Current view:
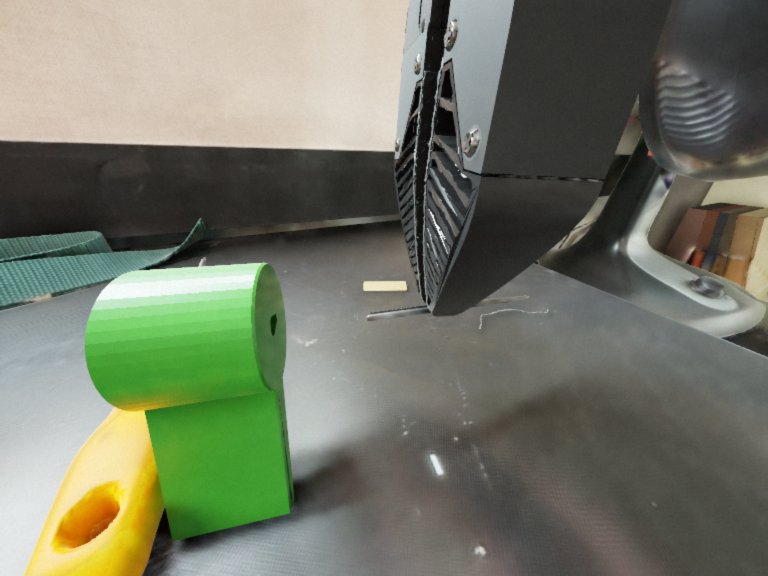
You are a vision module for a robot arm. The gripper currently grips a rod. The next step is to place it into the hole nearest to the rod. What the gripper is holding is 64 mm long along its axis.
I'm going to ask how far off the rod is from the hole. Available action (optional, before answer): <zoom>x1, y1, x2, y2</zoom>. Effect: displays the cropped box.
<zoom>240, 230, 450, 440</zoom>
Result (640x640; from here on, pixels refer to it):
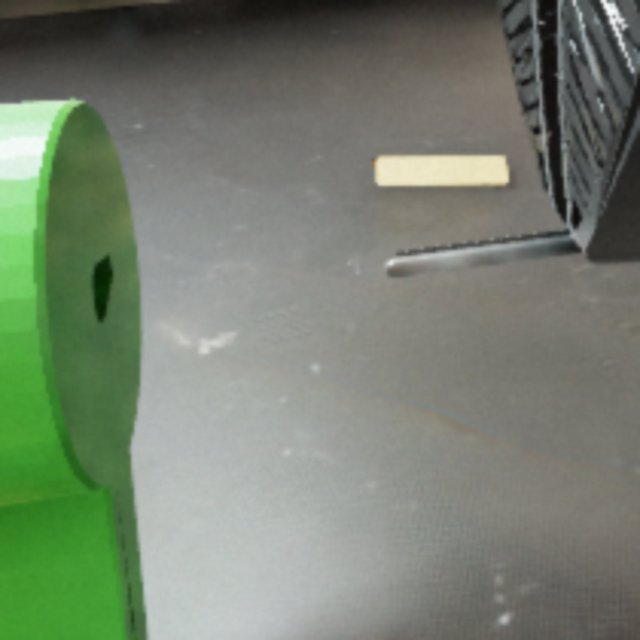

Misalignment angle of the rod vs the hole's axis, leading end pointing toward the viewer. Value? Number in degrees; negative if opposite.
-1

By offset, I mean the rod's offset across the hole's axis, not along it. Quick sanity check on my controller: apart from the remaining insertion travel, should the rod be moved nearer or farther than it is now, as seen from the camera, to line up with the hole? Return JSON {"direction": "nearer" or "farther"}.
{"direction": "nearer"}

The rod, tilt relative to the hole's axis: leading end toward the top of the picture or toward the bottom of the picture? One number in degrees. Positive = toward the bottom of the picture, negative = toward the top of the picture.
1

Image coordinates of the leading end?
(385, 265)

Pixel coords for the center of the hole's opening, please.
(103, 288)

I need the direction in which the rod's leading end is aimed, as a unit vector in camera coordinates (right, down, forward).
[-0.98, 0.11, -0.17]

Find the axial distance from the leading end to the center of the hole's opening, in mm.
28.1 mm

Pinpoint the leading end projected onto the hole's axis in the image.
(398, 257)

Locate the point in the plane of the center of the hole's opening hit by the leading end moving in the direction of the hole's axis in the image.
(131, 292)
